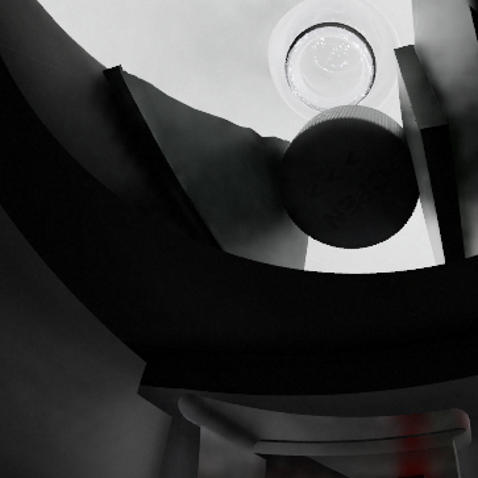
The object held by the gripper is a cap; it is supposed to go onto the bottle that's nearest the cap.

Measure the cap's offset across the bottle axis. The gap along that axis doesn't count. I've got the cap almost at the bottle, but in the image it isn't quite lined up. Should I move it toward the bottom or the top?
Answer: top

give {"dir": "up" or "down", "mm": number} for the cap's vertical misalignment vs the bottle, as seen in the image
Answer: {"dir": "down", "mm": 18.4}

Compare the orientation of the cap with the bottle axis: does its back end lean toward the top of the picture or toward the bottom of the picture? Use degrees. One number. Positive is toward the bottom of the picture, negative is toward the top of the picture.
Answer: -1

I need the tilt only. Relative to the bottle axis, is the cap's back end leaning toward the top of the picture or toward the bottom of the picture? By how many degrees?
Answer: Up, 1°

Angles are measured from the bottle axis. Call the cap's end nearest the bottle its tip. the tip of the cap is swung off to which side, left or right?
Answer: right
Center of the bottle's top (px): [329, 73]
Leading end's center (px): [352, 167]
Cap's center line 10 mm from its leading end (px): [349, 182]
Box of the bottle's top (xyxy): [288, 32, 370, 113]
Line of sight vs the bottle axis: 7°
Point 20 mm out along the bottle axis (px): [326, 83]
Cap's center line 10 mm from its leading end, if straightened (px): [354, 183]
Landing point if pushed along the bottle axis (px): [350, 132]
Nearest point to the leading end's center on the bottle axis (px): [324, 90]
